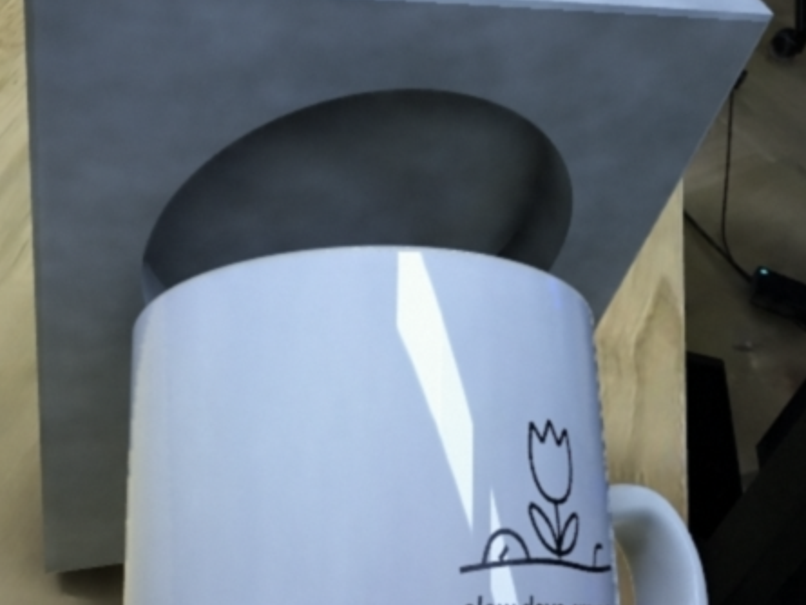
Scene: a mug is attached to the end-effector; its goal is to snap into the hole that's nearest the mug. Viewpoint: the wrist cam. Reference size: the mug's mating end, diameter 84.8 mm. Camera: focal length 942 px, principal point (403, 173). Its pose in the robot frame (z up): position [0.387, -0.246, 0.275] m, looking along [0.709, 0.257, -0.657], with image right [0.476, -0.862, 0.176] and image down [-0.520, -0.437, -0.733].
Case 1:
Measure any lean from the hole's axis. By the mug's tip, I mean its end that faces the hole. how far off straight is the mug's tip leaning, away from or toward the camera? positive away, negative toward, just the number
-14.7°

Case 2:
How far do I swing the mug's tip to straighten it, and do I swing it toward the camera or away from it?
14.7°, away from the camera

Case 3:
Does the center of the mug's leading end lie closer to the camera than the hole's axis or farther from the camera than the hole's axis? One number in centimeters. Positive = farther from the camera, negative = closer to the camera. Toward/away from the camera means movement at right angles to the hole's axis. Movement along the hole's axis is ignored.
+0.3

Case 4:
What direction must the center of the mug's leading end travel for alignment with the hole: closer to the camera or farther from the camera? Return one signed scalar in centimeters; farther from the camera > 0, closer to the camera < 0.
-0.3

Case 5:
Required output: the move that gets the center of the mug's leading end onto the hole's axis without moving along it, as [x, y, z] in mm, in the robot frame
[2.2, -2.3, 4.6]

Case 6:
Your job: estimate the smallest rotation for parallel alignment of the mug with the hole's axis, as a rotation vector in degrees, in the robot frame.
[-13, 13, 9]

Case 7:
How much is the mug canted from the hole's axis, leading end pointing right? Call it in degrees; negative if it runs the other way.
+14.0

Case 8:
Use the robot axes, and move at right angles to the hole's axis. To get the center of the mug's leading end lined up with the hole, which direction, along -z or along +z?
+z
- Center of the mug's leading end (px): (365, 336)
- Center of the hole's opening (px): (367, 260)
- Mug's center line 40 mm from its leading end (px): (372, 564)
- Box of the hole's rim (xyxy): [141, 89, 571, 387]
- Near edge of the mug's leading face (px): (316, 243)
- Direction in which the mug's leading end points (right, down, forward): [-0.05, -0.87, 0.49]
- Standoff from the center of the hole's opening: 1.5 cm
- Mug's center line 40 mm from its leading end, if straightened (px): (423, 536)
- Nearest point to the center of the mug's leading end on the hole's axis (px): (385, 319)
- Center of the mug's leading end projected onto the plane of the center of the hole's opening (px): (348, 277)
